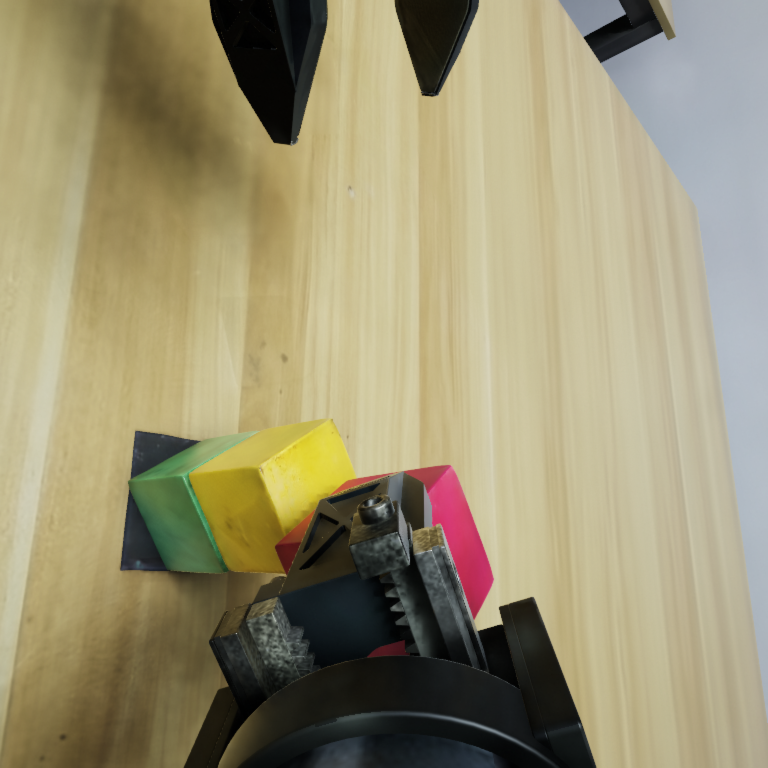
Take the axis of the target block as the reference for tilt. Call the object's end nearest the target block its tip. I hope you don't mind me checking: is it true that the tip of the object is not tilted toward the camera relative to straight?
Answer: No

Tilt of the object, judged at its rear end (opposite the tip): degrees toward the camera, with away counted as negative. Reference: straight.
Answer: -6°

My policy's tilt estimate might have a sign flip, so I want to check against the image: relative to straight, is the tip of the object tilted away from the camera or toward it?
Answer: The tip is tilted toward the camera.

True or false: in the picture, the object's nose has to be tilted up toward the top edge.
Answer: True

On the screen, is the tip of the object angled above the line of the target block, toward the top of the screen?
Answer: No

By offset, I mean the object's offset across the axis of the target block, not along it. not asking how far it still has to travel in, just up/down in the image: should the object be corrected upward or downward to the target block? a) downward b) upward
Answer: b

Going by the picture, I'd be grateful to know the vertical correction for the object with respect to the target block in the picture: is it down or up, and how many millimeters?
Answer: Up, 23.0 mm

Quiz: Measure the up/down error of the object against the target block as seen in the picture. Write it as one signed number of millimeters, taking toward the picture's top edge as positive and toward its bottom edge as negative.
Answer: -23.0 mm

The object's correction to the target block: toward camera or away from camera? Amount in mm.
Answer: Away from camera, 5.1 mm.

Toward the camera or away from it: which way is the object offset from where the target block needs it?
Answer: Toward
